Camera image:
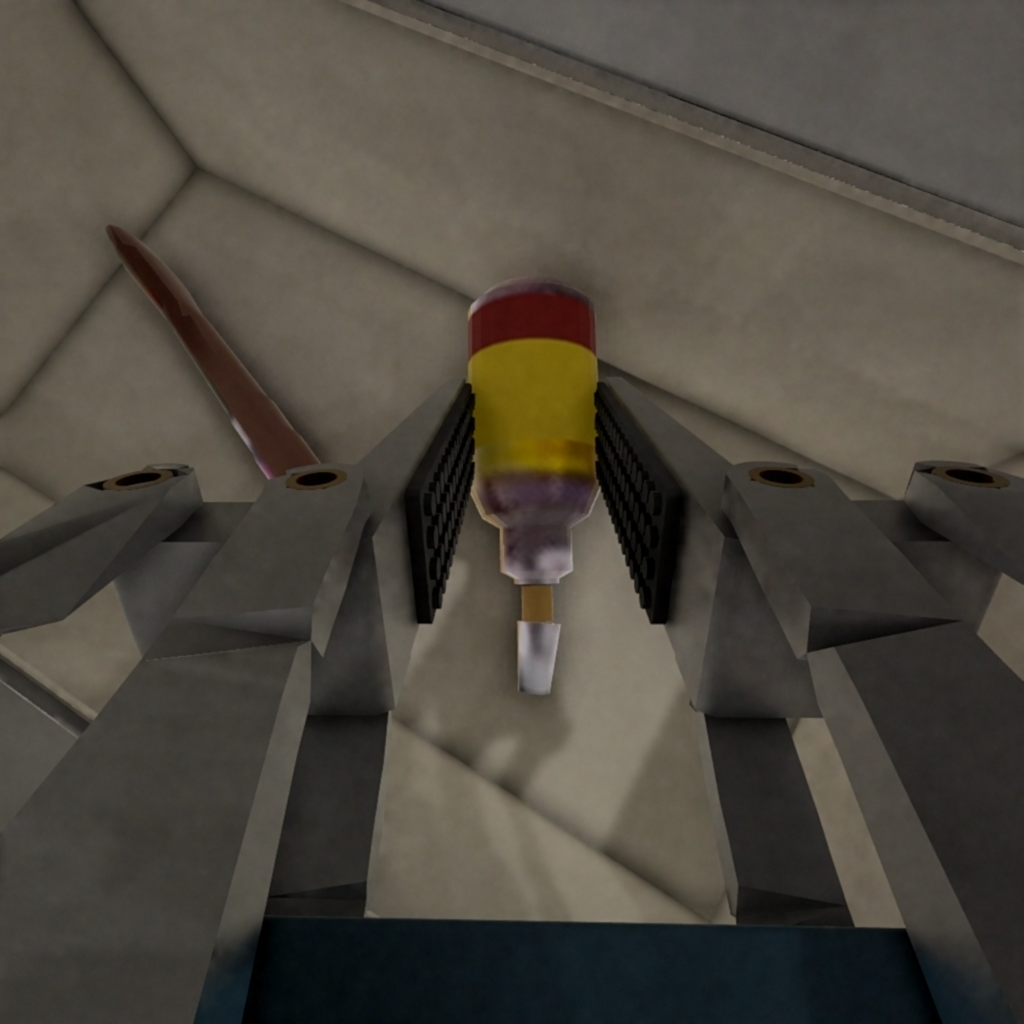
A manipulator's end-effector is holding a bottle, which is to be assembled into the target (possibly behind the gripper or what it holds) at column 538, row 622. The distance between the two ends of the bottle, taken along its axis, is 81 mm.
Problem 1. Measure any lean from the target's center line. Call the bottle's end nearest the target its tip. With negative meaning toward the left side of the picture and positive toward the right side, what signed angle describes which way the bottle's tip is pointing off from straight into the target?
+6°

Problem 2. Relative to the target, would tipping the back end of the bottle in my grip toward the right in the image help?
Yes

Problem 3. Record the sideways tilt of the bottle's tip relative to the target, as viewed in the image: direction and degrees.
Right, 6°

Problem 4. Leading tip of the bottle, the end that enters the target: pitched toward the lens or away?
Away

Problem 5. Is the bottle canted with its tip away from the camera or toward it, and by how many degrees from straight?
Tip away from the camera, 4°
